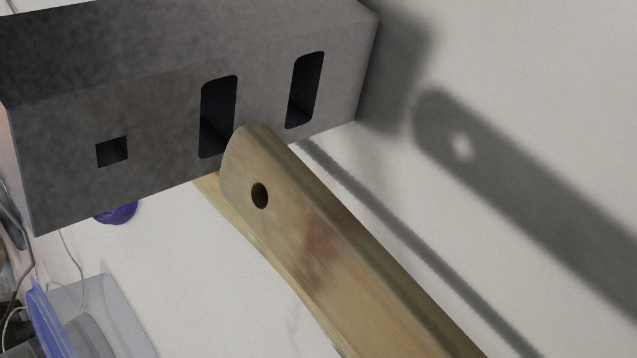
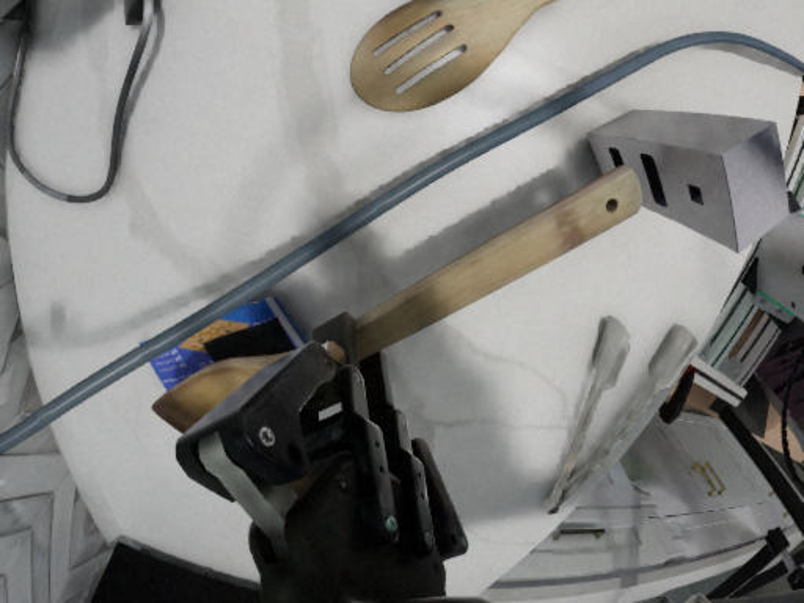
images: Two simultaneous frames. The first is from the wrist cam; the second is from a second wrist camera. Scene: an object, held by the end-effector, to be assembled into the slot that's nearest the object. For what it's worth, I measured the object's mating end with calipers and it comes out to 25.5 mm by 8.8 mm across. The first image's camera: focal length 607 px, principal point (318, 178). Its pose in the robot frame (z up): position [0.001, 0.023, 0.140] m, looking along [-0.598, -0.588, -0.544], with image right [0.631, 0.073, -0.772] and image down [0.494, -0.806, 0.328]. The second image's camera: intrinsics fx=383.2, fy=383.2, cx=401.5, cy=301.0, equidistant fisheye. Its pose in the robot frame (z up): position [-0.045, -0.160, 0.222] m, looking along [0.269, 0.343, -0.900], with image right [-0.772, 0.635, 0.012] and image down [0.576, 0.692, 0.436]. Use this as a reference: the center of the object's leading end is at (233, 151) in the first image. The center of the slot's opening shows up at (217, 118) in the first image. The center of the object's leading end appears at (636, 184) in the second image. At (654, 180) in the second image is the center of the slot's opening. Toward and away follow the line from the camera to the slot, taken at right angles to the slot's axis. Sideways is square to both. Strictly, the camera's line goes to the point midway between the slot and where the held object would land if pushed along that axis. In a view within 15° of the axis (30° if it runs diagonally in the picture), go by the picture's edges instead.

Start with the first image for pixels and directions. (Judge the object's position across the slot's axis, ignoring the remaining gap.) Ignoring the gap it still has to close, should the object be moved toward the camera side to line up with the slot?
Yes
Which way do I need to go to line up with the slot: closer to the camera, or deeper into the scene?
Closer to the camera.
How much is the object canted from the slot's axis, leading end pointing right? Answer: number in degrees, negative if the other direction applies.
1
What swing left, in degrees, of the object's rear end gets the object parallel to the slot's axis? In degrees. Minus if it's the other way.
-1
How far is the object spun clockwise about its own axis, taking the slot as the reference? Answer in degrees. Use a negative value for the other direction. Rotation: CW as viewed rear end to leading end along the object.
13
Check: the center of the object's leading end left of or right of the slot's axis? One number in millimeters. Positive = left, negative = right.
3
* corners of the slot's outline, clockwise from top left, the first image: (201, 82), (238, 72), (231, 149), (198, 161)
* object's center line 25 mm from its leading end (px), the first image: (284, 206)
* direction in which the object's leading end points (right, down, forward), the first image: [-0.61, -0.61, 0.51]
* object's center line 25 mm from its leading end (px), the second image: (597, 206)
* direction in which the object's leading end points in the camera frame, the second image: [0.86, -0.47, -0.21]
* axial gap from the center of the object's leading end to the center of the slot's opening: 12 mm
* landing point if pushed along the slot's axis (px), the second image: (653, 174)
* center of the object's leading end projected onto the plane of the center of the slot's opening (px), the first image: (212, 129)
